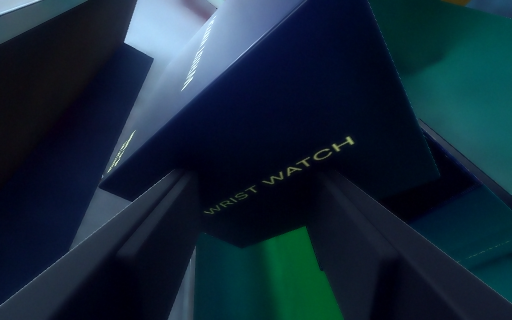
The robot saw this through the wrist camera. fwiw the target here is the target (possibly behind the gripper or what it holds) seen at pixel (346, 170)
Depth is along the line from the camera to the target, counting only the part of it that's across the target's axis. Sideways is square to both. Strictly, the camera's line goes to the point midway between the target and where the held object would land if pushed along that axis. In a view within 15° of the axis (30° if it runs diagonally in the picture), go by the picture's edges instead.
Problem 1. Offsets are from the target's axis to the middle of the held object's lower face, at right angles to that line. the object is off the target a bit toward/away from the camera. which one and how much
away, 5.7 mm

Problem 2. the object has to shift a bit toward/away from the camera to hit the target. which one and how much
toward, 5.7 mm

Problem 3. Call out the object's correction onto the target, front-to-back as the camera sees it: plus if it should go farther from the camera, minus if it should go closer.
-5.7 mm

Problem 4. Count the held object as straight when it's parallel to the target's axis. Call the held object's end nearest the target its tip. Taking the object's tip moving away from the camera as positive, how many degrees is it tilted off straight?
3.1°

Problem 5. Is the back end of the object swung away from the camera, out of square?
No

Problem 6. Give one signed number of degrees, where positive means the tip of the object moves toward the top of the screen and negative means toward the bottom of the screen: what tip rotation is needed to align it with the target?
13.4

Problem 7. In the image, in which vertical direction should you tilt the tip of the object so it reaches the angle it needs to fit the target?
Up

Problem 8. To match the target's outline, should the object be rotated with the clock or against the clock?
against

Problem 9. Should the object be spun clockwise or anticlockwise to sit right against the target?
anticlockwise

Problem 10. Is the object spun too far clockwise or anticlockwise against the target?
clockwise
